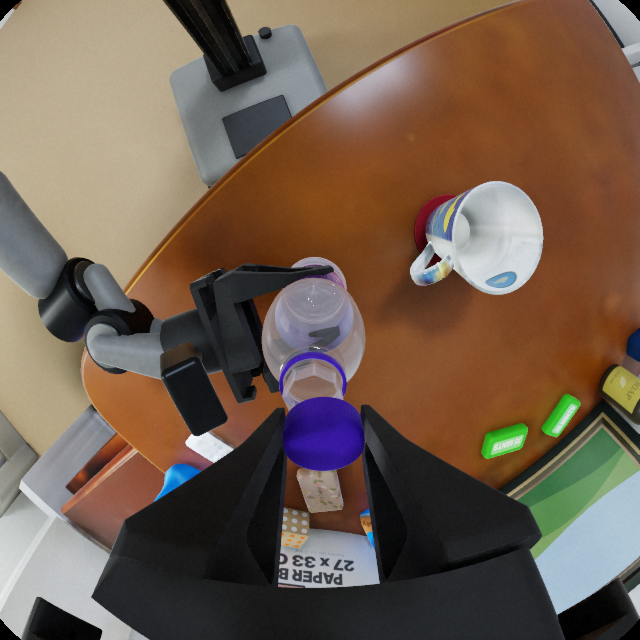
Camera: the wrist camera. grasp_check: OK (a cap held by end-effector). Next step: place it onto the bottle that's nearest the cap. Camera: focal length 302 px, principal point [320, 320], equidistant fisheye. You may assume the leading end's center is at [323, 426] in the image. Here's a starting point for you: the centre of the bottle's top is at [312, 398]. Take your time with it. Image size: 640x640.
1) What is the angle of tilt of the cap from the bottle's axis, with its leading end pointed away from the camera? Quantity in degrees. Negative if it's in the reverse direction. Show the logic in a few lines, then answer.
If it were straight, the cap would be seen about 39° from end-on
It's seen about 44° from end-on
Its rear end leans 44 - 39 = 5° farther from the camera, so its leading end points closer to the camera
So: -5
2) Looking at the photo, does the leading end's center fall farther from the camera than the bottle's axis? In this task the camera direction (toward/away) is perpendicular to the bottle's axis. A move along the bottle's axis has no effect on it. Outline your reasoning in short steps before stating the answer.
Leading end at [323, 426], bottle at [312, 398]
Gap along the axis ≈ 10.2 mm
Pushed straight on, it lands at [322, 410]
Its miss has a component of 11.8 px farther from the camera
Scale that way ≈ 2.0 px/mm
Offset = 11.8 / 2.0 = 5.9 mm
So: yes
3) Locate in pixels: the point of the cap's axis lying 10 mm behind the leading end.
[323, 445]
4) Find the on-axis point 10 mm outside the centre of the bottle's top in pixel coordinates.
[312, 413]
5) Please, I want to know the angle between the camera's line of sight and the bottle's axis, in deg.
34
